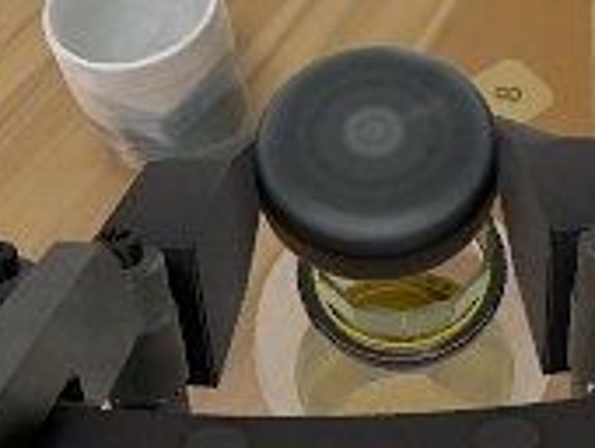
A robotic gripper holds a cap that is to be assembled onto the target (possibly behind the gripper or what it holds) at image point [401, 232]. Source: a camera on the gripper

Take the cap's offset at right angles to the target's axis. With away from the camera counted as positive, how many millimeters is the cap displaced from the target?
2.0 mm
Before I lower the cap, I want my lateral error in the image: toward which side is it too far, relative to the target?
The left.
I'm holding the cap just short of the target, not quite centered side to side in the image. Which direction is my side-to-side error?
Leftward.
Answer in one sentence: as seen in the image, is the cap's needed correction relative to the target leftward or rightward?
Its needed correction is rightward.
